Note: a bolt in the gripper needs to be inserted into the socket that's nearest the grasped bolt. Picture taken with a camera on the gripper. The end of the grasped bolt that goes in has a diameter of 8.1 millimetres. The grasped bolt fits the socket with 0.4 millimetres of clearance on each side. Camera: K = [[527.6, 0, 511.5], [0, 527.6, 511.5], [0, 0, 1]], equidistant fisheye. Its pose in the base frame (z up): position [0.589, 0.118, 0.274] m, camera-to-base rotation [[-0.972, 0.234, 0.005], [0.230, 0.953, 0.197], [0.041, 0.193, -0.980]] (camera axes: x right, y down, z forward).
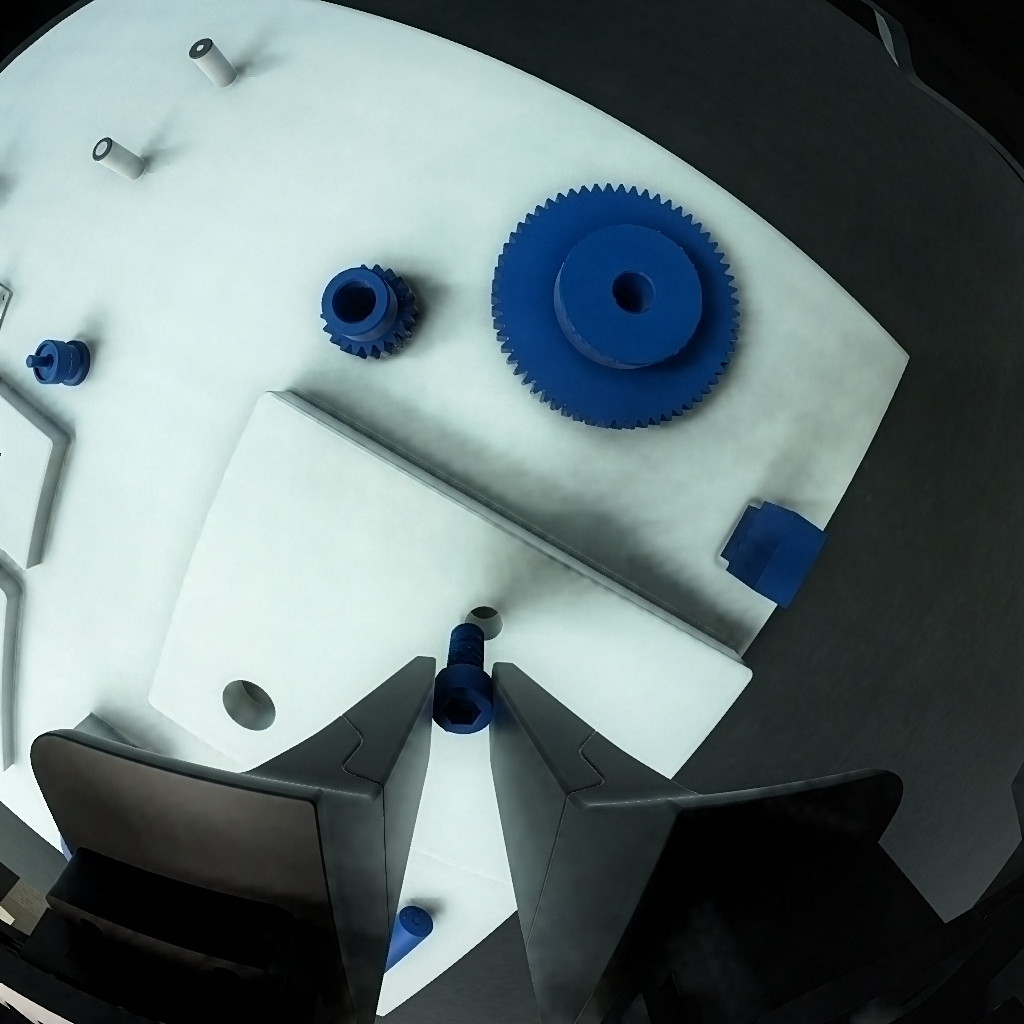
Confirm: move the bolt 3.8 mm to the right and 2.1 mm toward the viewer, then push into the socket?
Not yet. Tilt the bolt's tail end 8° toward the viewer, pivoting on its leading end. Then make that move, and guide it straight in.
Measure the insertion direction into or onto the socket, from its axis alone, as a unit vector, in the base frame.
[0.00, 0.00, -1.00]
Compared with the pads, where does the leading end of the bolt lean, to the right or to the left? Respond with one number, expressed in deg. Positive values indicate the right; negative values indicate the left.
3
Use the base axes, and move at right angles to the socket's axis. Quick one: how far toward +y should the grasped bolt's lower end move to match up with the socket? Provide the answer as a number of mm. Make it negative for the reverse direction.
-0.9
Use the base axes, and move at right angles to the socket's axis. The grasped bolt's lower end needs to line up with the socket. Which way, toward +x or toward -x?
-x
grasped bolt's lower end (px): (467, 635)
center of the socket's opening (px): (484, 623)
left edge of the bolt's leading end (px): (450, 634)
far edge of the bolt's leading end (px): (466, 649)
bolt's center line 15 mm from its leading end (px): (464, 672)
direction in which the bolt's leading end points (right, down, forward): [-0.03, -0.32, 0.95]
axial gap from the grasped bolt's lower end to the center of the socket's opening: 2.9 mm
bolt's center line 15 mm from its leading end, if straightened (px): (465, 664)
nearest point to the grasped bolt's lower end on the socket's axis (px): (483, 628)
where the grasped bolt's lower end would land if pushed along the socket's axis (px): (468, 630)
